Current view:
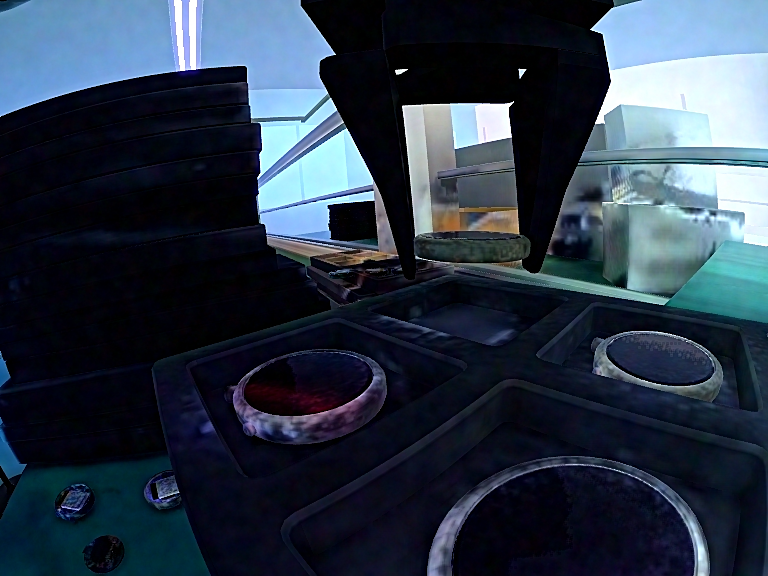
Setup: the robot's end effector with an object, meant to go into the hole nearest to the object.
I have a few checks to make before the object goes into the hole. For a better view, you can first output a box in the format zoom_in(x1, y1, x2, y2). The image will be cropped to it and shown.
zoom_in(320, 150, 680, 510)
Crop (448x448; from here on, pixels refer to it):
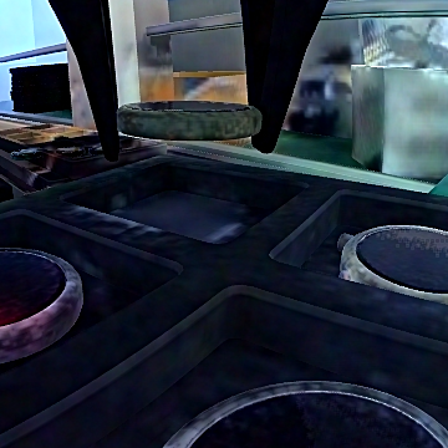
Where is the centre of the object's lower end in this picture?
(188, 132)
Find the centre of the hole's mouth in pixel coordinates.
(187, 191)
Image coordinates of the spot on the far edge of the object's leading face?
(187, 123)
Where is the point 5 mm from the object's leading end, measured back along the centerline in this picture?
(188, 116)
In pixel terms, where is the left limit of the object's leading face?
(117, 131)
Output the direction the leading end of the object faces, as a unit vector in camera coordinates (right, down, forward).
[0.04, 0.97, 0.24]
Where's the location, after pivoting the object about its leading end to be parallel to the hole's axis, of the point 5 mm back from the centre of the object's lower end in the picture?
(187, 116)
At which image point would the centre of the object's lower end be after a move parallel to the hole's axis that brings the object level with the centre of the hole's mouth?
(189, 196)
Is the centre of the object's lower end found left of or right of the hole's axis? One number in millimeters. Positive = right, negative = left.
1
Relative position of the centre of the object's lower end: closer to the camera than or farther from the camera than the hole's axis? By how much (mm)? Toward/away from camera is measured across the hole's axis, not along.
5 mm closer
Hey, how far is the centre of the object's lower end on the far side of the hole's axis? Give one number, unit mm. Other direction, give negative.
-5
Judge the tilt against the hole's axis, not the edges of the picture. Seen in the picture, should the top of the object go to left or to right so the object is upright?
left
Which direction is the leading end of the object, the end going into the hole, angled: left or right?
left
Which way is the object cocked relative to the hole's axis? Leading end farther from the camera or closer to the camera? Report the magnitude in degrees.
1 degree closer
